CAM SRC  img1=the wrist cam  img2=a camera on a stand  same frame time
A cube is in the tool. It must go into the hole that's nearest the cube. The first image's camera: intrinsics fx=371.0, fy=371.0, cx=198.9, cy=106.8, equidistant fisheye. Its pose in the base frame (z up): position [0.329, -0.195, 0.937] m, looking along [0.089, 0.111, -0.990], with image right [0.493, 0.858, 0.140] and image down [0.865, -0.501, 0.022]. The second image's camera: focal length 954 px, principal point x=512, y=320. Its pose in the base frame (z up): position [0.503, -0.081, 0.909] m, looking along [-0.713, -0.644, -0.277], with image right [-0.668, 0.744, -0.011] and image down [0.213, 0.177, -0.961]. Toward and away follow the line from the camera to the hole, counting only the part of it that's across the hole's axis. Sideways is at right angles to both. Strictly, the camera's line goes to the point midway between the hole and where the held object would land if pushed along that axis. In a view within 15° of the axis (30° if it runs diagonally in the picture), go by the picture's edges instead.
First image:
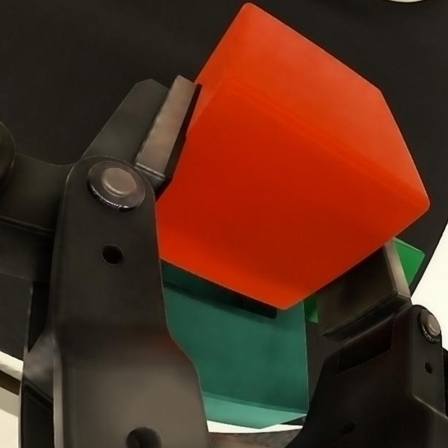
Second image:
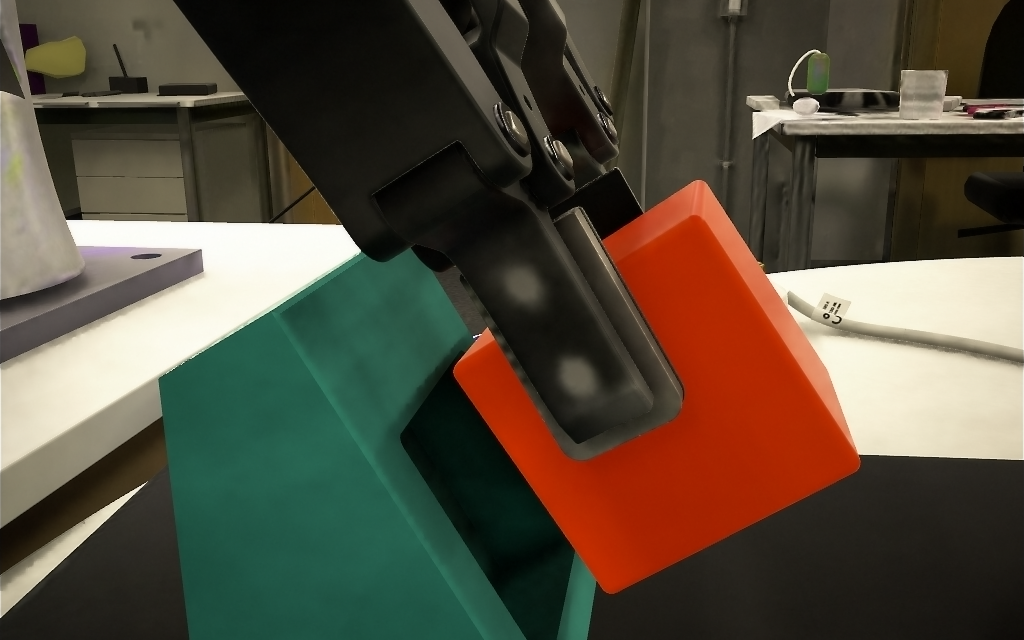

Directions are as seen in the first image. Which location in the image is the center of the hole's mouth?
x=213, y=232
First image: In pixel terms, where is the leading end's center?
x=220, y=211
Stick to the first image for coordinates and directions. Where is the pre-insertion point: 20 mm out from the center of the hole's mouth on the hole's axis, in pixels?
x=246, y=194
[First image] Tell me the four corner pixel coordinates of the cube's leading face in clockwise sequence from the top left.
x=167, y=124, x=287, y=191, x=284, y=313, x=115, y=239
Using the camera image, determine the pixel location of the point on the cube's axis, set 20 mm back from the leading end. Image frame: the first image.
x=259, y=170
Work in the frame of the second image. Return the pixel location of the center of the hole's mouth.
x=501, y=494
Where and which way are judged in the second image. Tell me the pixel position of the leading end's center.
x=550, y=435
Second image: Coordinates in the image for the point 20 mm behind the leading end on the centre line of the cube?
x=635, y=385
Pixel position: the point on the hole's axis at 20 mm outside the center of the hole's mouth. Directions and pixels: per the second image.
x=588, y=451
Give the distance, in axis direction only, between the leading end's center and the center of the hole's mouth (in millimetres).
14
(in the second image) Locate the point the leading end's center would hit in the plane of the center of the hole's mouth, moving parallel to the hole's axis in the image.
x=493, y=464
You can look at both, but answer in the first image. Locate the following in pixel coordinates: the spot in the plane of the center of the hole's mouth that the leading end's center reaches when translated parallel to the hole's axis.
x=198, y=237
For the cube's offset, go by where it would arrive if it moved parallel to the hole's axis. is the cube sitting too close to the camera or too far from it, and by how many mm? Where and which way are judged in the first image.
too close to the camera, 6 mm
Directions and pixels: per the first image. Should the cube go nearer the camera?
No
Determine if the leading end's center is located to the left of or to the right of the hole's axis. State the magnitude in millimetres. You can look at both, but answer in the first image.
2 mm left
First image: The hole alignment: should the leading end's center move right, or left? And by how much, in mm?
2 mm right
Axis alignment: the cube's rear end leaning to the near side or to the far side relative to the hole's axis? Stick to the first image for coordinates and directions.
near side
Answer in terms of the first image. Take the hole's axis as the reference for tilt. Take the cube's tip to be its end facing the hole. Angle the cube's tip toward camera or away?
toward
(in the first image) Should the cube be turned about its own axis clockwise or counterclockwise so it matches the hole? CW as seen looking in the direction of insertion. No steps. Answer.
counterclockwise
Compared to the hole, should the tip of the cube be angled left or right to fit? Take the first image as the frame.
Right.
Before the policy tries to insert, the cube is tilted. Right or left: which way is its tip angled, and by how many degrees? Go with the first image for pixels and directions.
Left, 3 degrees
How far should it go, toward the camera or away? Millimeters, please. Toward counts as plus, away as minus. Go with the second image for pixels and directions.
+3 mm
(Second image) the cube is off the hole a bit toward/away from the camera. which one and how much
away, 3 mm
